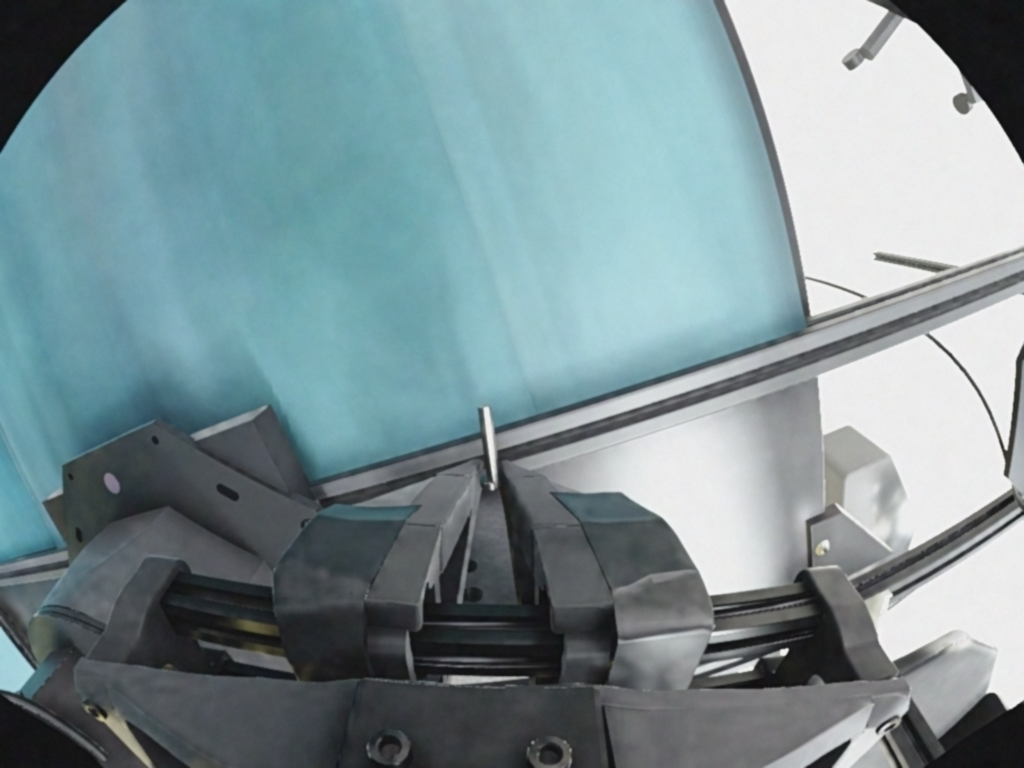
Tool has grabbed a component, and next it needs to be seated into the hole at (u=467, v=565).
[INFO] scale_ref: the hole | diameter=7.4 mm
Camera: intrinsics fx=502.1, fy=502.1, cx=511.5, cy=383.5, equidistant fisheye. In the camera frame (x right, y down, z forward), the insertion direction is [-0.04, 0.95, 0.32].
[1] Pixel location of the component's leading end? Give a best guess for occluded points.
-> [491, 485]
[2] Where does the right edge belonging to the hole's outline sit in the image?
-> [477, 566]
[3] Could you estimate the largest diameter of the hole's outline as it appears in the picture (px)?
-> 21 px
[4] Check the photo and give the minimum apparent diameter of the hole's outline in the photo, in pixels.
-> 13 px
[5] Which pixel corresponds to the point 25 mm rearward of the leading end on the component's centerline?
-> [481, 414]
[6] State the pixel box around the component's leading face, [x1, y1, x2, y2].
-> [480, 480, 501, 491]
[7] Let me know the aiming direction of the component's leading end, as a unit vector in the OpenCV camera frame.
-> [0.10, 0.94, 0.33]
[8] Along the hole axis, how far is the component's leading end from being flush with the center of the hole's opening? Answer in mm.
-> 31 mm
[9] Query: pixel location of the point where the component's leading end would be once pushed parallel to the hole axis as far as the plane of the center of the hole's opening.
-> [489, 559]
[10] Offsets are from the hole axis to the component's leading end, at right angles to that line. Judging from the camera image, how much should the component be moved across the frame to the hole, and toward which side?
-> 8 mm toward the left
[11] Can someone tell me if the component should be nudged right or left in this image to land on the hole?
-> It should be nudged left.
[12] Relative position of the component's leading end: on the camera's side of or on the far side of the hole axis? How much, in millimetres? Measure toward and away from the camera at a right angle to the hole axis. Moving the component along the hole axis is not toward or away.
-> far side, 4 mm
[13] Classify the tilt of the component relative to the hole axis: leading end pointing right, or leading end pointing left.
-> right
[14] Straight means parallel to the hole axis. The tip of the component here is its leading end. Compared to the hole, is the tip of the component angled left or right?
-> Right.
